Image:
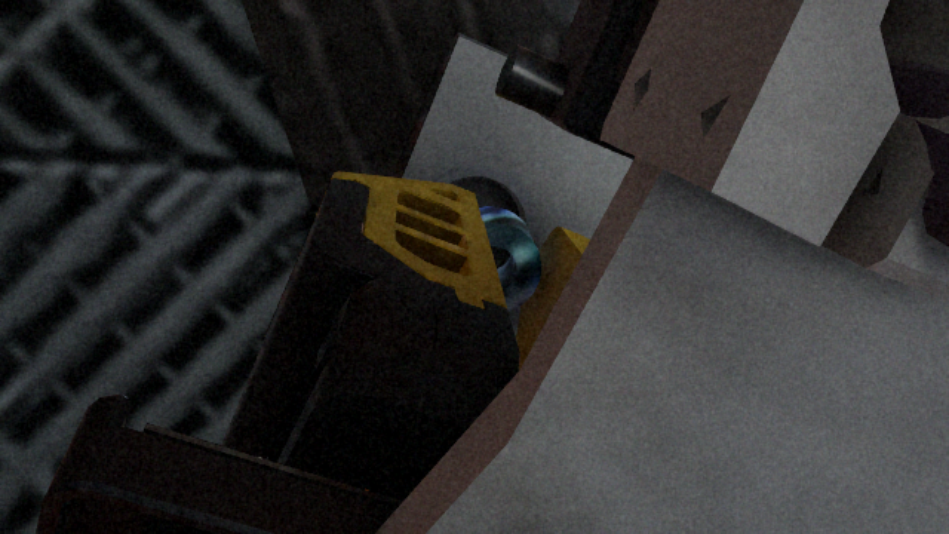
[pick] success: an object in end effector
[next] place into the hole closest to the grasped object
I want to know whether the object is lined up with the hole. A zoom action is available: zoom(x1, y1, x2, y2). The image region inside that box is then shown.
zoom(350, 120, 590, 360)
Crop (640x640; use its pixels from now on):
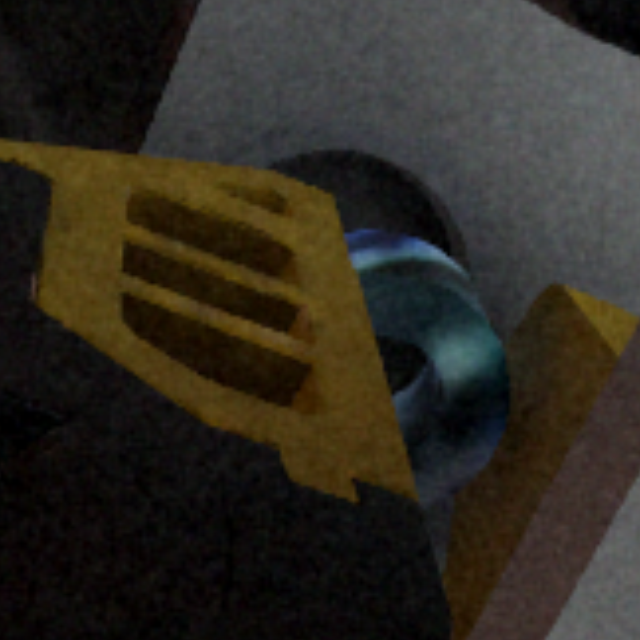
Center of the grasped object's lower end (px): [369, 343]
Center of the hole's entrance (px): [333, 291]
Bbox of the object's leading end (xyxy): [250, 227, 488, 455]
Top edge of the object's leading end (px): [371, 225]
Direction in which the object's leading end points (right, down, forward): [-0.06, -0.31, 0.95]
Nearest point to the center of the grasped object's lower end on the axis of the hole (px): [366, 314]
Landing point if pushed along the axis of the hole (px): [335, 317]

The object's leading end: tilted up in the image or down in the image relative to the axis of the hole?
Up

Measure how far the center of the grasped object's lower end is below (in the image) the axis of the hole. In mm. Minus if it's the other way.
+2.2

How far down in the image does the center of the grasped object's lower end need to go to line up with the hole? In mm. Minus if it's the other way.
-2.2

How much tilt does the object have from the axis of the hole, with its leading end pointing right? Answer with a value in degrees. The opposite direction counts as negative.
+5
